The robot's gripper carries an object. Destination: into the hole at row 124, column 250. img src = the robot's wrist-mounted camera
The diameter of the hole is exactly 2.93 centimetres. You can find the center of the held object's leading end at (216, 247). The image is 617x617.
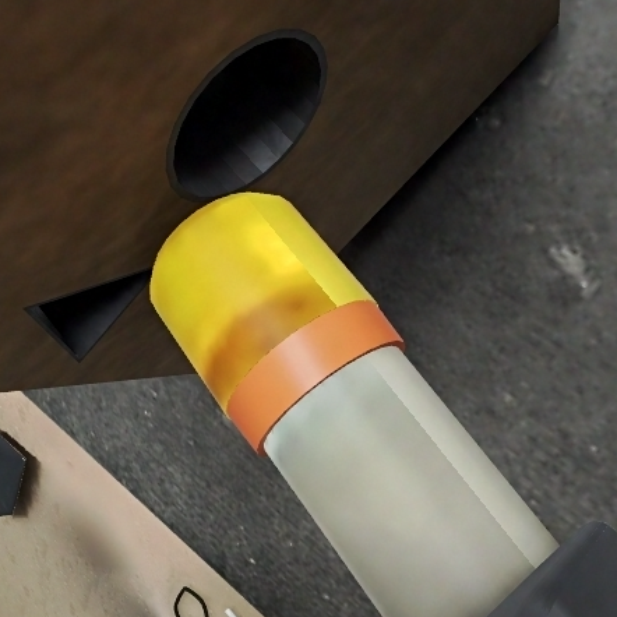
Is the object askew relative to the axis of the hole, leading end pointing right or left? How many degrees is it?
right, 3°
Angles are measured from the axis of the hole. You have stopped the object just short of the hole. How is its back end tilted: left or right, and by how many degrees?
Left, 3°
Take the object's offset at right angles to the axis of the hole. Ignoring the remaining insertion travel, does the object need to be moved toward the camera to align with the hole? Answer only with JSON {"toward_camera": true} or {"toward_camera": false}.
{"toward_camera": true}
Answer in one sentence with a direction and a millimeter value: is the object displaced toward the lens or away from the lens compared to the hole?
It is displaced 4.8 mm away from the lens.
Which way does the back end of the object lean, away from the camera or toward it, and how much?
Toward the camera, 5 degrees.
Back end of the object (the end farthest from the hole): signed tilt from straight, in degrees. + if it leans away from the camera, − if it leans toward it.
-5°
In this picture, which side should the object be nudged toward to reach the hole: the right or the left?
It should be nudged toward the right.
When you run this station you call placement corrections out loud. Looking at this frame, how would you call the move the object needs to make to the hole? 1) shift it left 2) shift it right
2
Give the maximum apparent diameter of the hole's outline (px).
192 px
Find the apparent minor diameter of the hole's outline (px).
103 px
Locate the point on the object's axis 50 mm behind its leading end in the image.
(401, 490)
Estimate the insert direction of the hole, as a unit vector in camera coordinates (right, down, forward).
[-0.65, -0.74, 0.17]
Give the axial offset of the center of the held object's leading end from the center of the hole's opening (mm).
8.9 mm
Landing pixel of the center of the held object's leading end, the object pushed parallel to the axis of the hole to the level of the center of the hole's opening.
(184, 210)
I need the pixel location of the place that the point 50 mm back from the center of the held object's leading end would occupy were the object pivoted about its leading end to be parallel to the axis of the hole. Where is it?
(418, 477)
